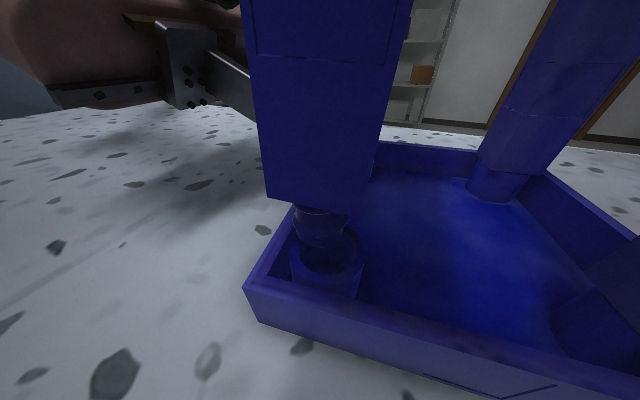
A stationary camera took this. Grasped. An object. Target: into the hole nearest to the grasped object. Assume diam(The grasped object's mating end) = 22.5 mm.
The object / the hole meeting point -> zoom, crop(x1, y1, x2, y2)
crop(100, 0, 450, 350)
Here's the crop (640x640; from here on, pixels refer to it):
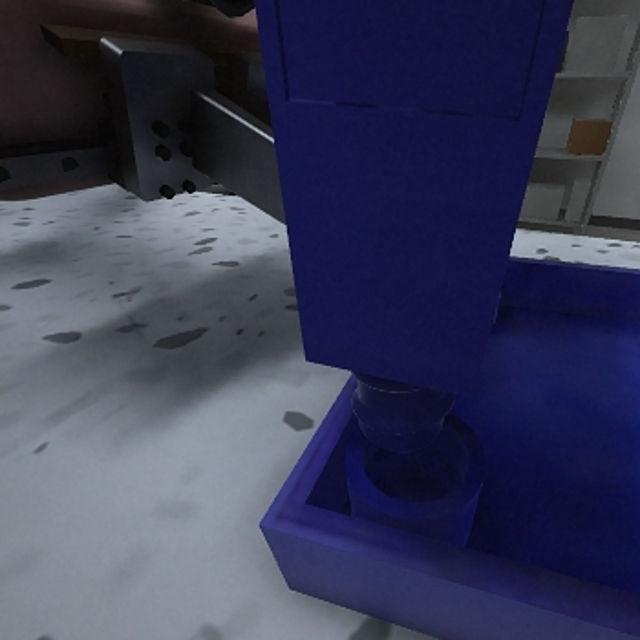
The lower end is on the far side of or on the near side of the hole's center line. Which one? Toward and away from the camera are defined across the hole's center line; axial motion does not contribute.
Far side
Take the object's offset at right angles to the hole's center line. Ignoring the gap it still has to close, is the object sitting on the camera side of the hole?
No
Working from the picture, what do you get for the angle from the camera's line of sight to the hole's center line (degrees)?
38
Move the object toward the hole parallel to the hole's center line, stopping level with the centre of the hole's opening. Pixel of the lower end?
(400, 427)
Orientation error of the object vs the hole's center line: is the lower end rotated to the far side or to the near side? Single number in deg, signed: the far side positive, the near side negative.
0
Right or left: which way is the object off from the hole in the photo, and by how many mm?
Left, 3.6 mm
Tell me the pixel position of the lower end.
(400, 420)
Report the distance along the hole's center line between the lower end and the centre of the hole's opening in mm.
2.4 mm
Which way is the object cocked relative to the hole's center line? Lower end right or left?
Left
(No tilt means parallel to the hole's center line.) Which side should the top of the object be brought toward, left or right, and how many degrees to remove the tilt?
Left, 3°
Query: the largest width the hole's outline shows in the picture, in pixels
108
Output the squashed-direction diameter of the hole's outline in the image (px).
88
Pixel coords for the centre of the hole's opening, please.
(415, 453)
